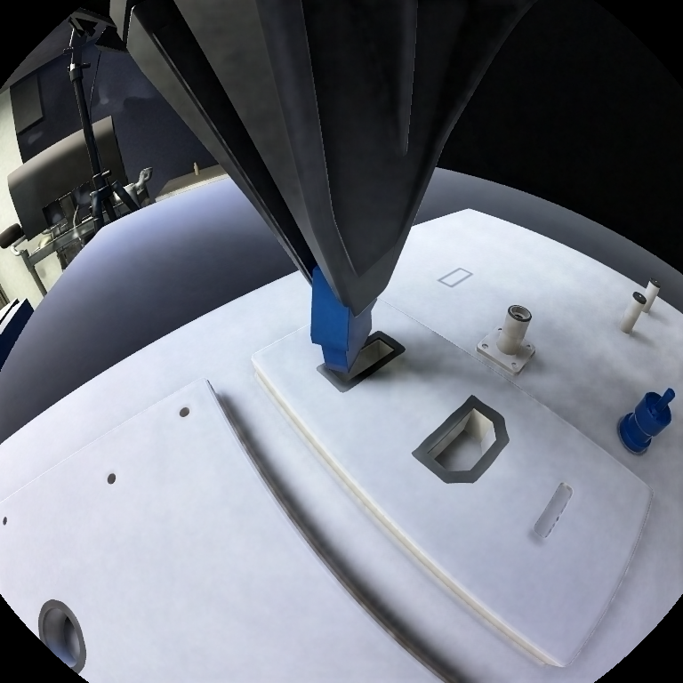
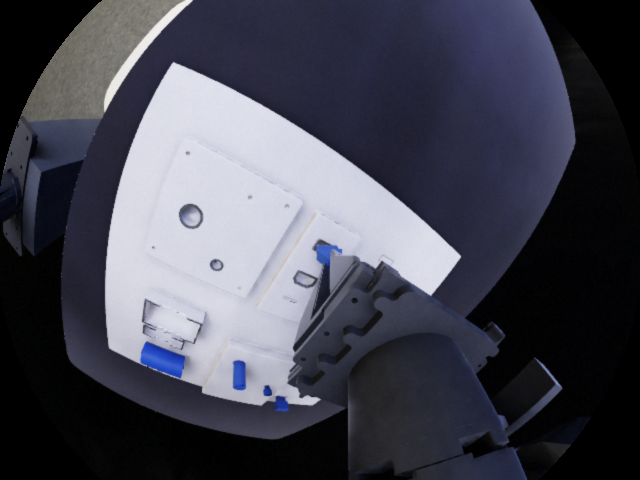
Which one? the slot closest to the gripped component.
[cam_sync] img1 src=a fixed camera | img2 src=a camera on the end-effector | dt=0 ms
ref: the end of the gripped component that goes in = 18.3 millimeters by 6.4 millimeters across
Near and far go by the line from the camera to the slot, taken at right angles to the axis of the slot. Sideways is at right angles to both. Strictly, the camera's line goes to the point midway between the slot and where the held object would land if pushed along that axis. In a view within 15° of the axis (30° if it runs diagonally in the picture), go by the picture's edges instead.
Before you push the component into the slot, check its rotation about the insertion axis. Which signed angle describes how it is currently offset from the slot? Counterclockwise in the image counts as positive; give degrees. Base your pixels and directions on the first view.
+29°
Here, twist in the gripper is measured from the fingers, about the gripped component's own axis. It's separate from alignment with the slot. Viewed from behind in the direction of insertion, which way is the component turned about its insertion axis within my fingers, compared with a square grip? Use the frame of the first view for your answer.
Anticlockwise
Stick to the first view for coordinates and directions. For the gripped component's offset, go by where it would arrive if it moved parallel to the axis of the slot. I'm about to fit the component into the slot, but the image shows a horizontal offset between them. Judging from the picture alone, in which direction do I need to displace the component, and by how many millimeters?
Right, 3.3 mm.
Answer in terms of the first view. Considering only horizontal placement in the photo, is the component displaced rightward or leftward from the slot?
It's displaced leftward.
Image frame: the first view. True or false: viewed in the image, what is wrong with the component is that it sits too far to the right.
False
